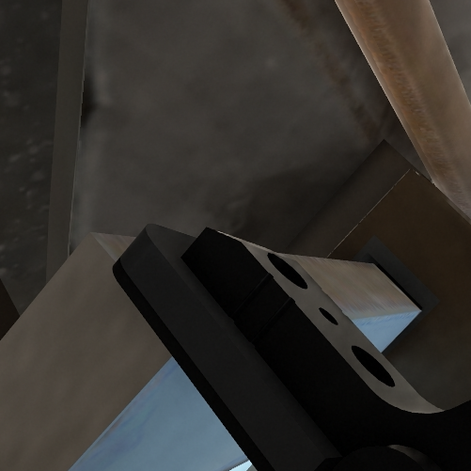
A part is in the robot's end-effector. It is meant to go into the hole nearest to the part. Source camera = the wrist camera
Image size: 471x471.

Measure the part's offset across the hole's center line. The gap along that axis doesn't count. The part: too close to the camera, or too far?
Too close
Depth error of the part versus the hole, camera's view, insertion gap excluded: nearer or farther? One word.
nearer
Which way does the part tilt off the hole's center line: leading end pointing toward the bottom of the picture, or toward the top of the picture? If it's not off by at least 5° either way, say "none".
none
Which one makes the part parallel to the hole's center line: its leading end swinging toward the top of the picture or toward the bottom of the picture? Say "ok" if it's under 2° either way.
ok
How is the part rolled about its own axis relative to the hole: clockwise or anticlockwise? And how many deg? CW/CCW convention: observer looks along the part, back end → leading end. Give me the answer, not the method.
0°
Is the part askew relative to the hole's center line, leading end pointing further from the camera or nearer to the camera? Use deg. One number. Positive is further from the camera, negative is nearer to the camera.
0
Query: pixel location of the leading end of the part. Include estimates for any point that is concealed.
(338, 348)
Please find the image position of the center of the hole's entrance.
(332, 343)
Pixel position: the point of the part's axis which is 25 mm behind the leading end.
(311, 355)
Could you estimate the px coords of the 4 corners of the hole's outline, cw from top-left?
(367, 252), (422, 307), (298, 434), (248, 377)
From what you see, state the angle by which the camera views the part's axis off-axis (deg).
17
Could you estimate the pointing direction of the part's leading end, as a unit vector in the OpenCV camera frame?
[0.34, 0.09, 0.94]
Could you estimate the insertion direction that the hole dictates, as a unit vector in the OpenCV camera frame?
[0.34, 0.10, 0.94]
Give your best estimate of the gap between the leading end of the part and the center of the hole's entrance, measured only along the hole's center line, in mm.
8.0
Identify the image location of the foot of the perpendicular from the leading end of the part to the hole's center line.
(324, 344)
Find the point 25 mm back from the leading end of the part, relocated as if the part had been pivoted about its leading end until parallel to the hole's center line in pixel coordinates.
(311, 354)
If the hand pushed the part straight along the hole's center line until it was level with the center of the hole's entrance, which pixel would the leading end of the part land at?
(346, 347)
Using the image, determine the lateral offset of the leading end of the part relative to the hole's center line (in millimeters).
4.4
